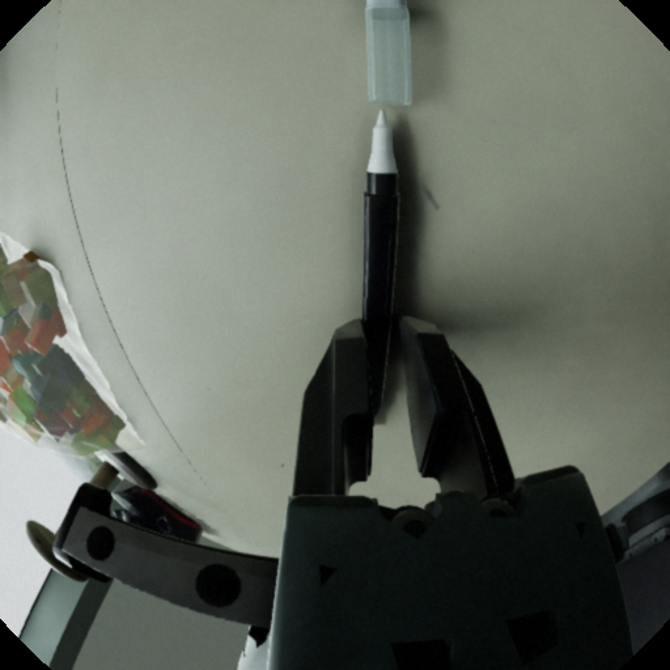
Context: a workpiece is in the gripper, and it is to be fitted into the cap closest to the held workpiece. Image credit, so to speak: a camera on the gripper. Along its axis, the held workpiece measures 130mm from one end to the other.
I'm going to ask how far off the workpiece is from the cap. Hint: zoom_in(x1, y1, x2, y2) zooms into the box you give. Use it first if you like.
zoom_in(310, 80, 470, 240)
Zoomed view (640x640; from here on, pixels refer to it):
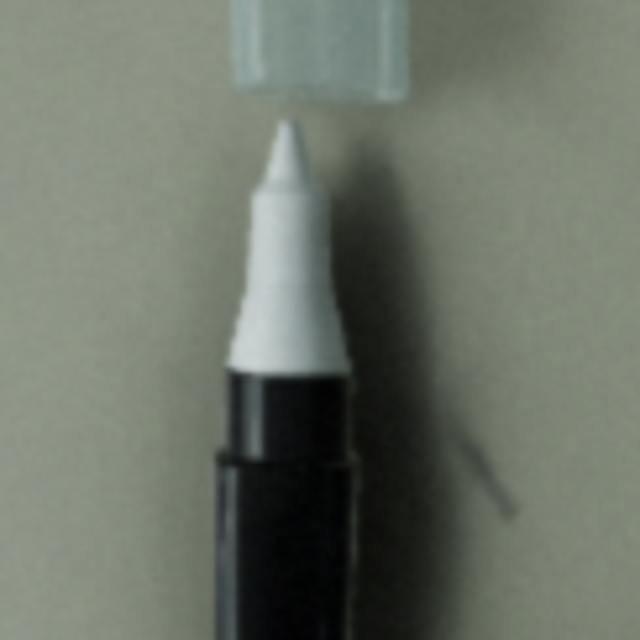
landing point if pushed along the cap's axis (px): (289, 94)
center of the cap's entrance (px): (323, 92)
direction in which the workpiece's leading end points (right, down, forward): [-0.03, -0.79, -0.61]

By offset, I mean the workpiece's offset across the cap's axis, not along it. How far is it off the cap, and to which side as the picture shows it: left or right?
2 mm to the left

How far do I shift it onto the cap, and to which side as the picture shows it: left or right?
2 mm to the right

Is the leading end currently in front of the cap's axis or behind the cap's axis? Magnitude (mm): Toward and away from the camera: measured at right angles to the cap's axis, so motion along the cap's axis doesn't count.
Can't tell exactly from this view: probably between 8 mm in front and 6 mm behind. I'd look again from closer, or from another side.
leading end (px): (289, 118)
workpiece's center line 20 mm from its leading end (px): (288, 405)
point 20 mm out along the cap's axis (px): (322, 386)
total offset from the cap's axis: 3 mm
